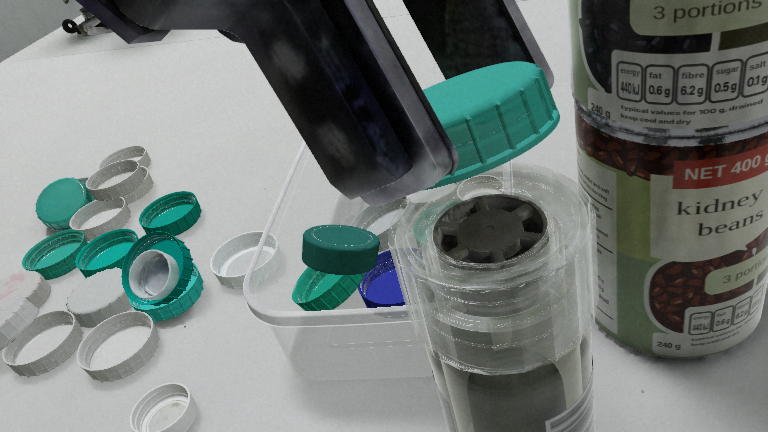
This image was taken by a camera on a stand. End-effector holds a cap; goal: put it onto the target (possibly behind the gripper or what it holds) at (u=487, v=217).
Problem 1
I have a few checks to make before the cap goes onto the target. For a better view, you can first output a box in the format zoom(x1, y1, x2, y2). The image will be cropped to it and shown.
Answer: zoom(300, 30, 670, 400)
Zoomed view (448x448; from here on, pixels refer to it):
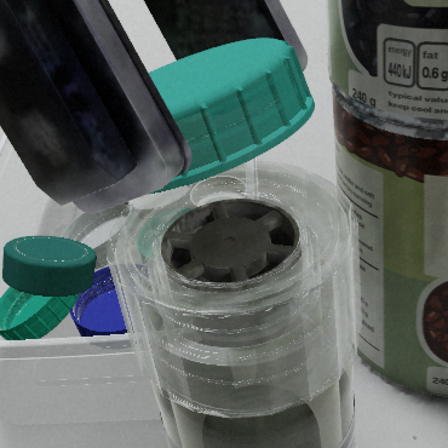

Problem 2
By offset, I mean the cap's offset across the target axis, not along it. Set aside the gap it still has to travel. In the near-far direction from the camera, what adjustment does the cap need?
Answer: Move it nearer the camera.

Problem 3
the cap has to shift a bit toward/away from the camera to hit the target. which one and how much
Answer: toward, 0.7 mm

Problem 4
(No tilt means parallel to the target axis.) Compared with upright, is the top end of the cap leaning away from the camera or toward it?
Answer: away

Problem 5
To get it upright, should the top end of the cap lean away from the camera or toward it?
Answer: toward

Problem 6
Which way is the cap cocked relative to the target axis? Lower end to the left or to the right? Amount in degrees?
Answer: right, 11°
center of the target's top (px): [226, 226]
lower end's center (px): [199, 141]
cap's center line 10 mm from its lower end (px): [179, 89]
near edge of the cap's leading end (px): [198, 182]
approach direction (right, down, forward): [0.22, 0.79, 0.58]
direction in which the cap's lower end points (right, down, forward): [0.38, 0.86, 0.33]
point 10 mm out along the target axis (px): [219, 183]
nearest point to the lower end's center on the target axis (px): [213, 141]
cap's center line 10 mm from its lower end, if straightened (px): [190, 91]
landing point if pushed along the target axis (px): [214, 226]
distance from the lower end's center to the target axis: 2.5 mm
